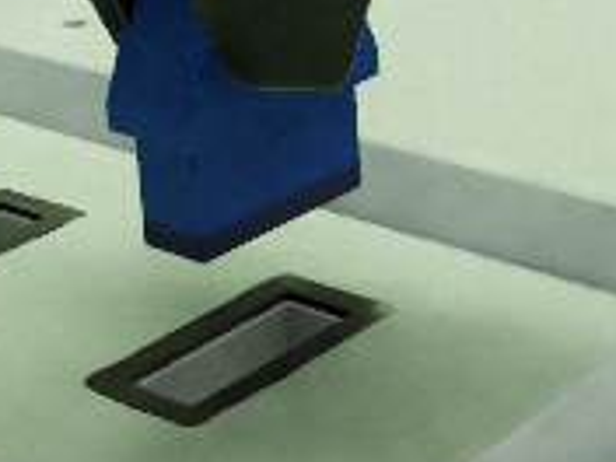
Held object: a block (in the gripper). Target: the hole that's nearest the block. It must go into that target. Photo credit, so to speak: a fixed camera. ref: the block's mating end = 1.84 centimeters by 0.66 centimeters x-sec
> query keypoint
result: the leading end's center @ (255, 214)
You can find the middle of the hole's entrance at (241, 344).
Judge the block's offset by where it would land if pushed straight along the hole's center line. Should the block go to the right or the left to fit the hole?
It should go to the left.
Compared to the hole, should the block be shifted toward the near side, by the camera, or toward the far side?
Toward the near side, 3.8 mm.
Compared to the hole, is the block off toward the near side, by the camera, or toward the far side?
Toward the far side, 3.8 mm.
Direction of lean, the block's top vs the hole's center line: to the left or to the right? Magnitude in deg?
Left, 1.0 deg
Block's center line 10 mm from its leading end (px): (247, 95)
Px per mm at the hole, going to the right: 12.7
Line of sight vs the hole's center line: 63.7 deg
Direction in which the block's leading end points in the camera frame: [0.07, 0.98, 0.21]
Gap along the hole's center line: 9.3 mm
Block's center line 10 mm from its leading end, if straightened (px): (249, 95)
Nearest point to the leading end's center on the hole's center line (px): (235, 235)
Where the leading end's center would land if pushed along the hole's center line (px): (261, 322)
